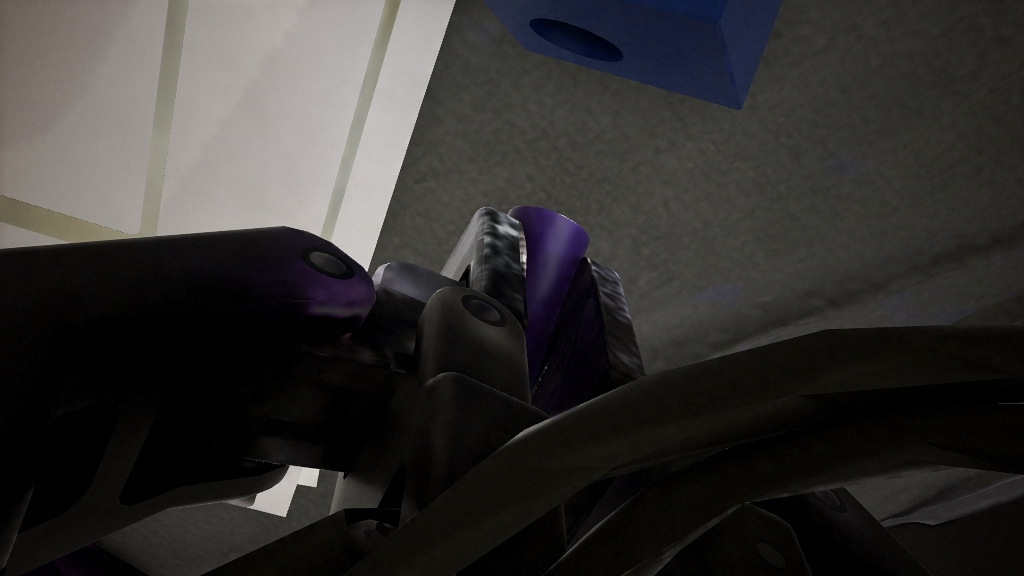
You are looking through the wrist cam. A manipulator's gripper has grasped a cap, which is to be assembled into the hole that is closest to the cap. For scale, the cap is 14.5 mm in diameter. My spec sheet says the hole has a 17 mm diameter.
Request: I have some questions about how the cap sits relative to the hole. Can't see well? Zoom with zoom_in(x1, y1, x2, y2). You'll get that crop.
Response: zoom_in(400, 0, 820, 420)
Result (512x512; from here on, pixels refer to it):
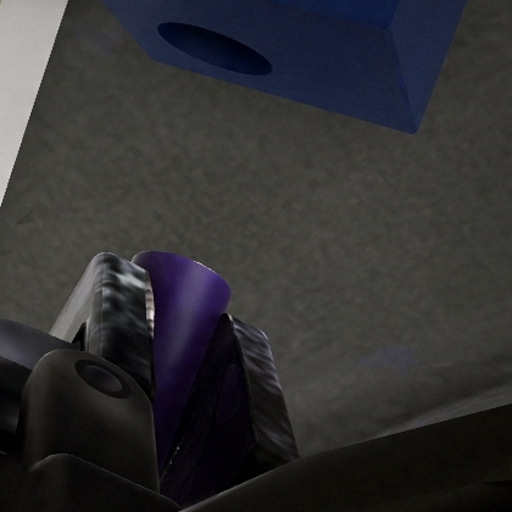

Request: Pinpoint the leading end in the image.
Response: (182, 276)

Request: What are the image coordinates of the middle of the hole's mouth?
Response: (214, 49)

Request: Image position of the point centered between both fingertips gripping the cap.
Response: (144, 359)

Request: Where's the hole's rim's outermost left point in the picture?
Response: (157, 28)

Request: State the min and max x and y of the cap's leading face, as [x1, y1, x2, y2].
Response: [133, 249, 232, 302]

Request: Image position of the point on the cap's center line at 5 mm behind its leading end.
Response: (169, 308)

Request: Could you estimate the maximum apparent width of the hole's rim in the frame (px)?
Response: 123

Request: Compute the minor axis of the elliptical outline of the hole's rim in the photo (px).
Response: 32

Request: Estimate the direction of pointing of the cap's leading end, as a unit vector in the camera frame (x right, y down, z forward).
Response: [0.36, -0.89, 0.29]

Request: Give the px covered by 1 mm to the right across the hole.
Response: 7.2

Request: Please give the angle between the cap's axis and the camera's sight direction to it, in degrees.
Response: 69

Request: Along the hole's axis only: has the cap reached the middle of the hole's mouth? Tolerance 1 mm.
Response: no

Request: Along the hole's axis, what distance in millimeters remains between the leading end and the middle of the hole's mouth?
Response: 31 mm

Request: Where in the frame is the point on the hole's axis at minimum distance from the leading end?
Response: (136, 260)

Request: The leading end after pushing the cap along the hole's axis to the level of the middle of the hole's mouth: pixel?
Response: (261, 64)

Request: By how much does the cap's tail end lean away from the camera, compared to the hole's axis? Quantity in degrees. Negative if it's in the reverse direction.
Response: -18

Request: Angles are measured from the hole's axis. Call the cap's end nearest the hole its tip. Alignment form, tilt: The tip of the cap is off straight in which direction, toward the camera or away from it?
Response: The tip is off straight by 18° away from the camera.

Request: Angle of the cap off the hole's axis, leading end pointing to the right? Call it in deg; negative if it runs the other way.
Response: 1
